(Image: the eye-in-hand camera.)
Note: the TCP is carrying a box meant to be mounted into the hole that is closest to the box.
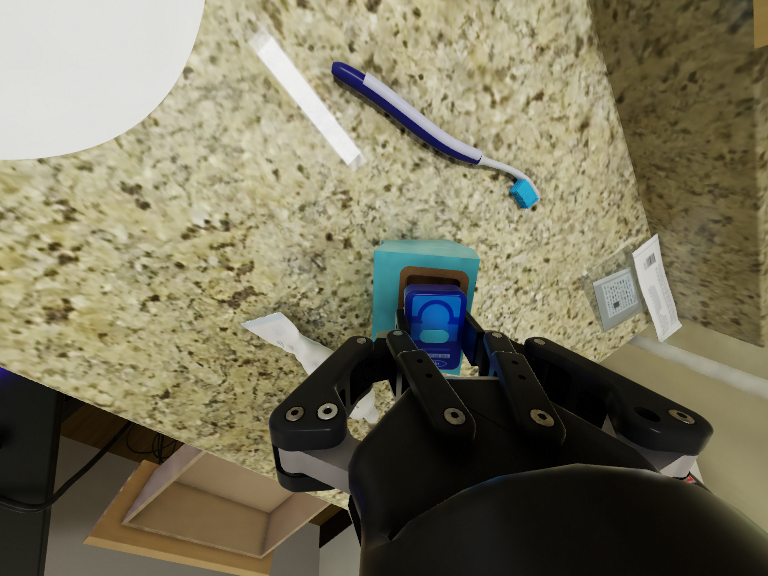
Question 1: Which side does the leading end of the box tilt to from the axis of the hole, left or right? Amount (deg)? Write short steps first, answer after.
Leading end at [429, 321]
10 mm back along its center line: [432, 327]
If it were straight, that would be at [429, 328]
The difference has a component of 2.9 px right
At about 1.51 px/mm, that's 2.9 / 1.51 = 1.9 mm
Its back end leans asin(1.9 / 10) = 11° that way, so its leading end points left
So: 11 degrees left
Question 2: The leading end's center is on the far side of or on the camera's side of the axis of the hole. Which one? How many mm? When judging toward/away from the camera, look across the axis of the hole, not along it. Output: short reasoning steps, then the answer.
Leading end at [429, 321], hole at [429, 313]
Gap along the axis ≈ 7.2 mm
Pushed straight in, it lands at [430, 316]
Its miss has a component of 3.4 px away from the camera
Scale that way ≈ 1.22 px/mm
Offset = 3.4 / 1.22 = 2.8 mm
So: 2.8 mm to the far side
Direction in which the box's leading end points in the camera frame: [0.04, -0.29, 0.96]
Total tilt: 12 degrees
